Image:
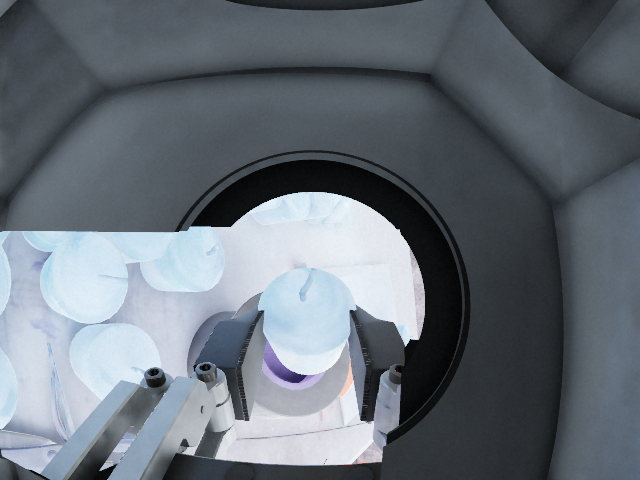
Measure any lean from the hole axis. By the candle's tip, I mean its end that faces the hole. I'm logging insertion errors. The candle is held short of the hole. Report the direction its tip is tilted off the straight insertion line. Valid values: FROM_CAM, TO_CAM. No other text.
FROM_CAM
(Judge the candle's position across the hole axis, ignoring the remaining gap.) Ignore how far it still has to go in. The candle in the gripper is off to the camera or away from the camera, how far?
Away from the camera, 2 mm.
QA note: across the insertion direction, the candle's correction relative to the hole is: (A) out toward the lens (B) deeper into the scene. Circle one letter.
A
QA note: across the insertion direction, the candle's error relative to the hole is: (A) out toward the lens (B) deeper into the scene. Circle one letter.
B
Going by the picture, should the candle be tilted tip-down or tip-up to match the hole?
tip-up
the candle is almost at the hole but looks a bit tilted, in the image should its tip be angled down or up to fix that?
its tip should be angled up.
